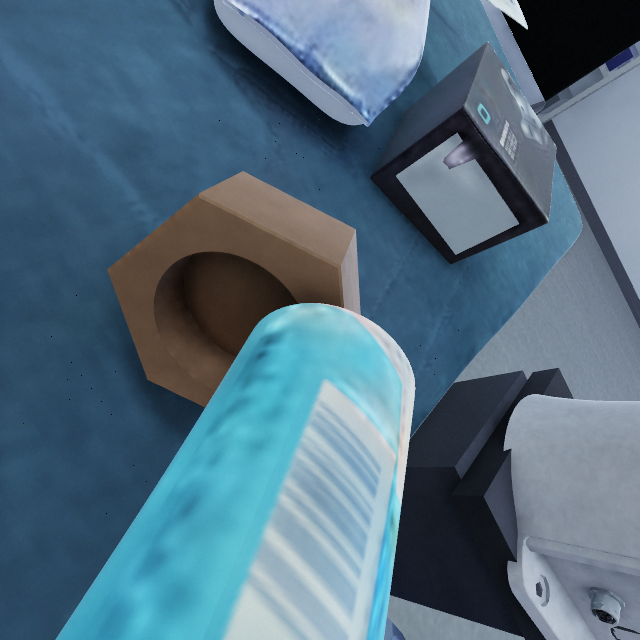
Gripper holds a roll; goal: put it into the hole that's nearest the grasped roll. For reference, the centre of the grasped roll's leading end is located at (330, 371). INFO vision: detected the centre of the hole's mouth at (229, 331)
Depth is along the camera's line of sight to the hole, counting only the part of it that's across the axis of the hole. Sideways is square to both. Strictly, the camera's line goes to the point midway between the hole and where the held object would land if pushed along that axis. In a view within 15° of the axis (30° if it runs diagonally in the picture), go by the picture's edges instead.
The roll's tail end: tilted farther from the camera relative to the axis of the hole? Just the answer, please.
Yes
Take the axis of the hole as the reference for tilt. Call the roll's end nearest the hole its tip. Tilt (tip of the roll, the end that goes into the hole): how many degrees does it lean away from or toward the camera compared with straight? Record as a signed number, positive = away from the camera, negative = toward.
-8°
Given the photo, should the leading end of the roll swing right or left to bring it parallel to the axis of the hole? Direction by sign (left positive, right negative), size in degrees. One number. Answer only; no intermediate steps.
1
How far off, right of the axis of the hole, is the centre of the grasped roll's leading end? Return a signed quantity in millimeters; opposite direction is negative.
30
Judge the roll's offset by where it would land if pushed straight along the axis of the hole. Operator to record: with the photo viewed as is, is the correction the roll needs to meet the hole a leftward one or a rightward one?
Leftward
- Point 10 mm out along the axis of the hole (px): (216, 350)
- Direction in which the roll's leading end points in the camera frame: [0.27, -0.58, 0.77]
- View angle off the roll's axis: 45 degrees
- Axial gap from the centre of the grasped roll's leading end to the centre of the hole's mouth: 11 mm
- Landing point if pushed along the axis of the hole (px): (337, 349)
